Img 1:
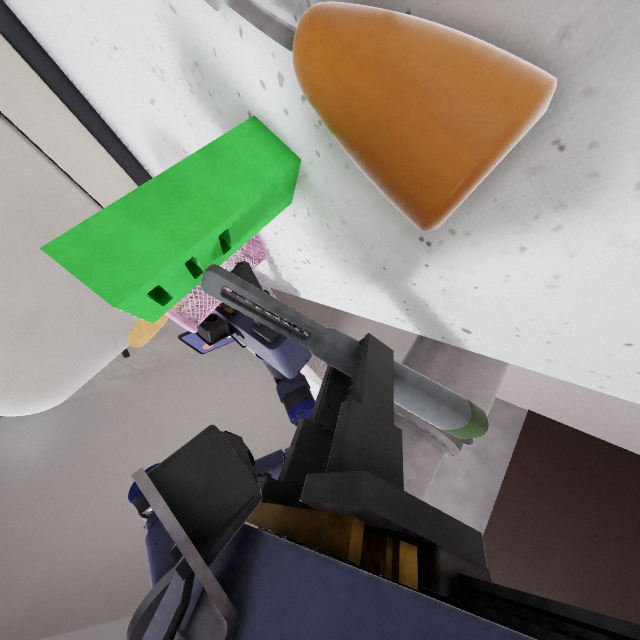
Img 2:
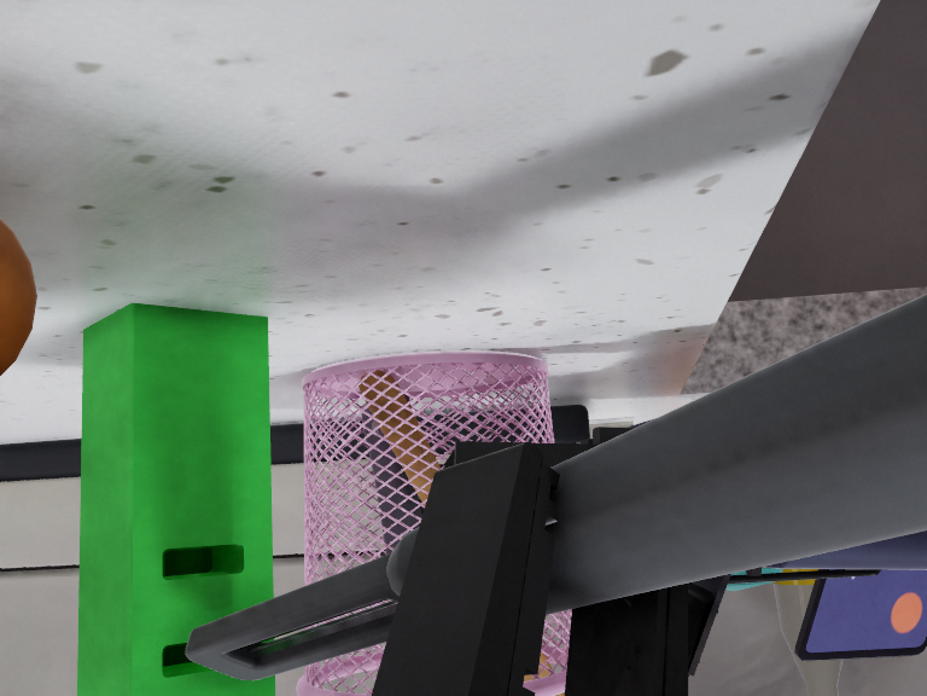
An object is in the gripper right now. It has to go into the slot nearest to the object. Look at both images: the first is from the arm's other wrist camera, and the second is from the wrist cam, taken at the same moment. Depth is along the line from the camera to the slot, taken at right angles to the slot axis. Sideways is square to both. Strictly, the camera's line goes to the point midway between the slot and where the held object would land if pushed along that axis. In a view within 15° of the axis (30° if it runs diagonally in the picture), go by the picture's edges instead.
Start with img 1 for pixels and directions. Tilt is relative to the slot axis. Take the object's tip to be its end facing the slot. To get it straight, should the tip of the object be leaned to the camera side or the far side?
Lean it 10° to the far side.

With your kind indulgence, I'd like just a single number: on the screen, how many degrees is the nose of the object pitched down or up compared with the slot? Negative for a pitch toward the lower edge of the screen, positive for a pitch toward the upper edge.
-12°

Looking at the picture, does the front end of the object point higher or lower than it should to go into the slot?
lower
